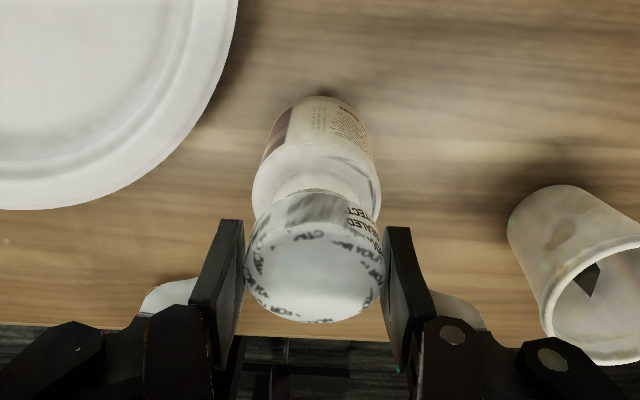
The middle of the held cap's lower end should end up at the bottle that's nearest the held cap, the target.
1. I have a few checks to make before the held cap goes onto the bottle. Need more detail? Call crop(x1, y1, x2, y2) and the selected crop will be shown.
crop(200, 160, 390, 350)
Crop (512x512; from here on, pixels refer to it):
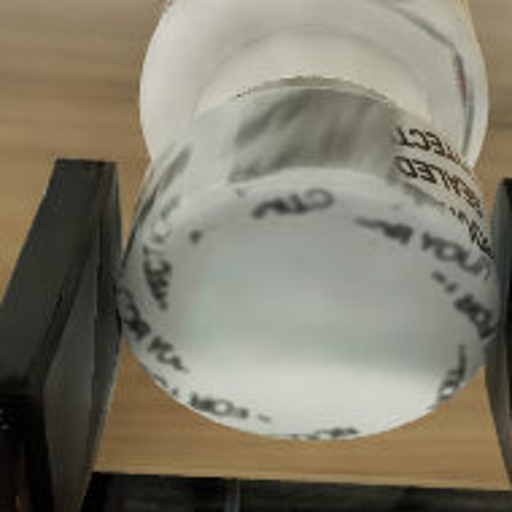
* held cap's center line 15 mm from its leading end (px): (306, 314)
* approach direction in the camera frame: [0.01, -0.46, 0.89]
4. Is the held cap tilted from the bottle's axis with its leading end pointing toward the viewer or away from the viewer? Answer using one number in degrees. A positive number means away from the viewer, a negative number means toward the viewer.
-9
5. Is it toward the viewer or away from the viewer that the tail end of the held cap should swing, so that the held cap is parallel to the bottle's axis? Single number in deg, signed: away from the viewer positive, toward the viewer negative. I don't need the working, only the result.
-9
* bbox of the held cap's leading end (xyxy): [139, 79, 482, 333]
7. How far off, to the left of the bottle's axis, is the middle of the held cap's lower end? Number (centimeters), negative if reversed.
0.0
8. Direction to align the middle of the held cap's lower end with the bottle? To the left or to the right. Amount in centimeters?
0.0 cm
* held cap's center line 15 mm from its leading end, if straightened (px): (307, 296)
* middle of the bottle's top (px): (310, 196)
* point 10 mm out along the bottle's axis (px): (308, 244)
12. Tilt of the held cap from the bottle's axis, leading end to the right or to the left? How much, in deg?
0°
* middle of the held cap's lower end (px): (310, 217)
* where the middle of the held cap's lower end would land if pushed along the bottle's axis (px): (311, 198)
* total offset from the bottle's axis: 0.0 cm
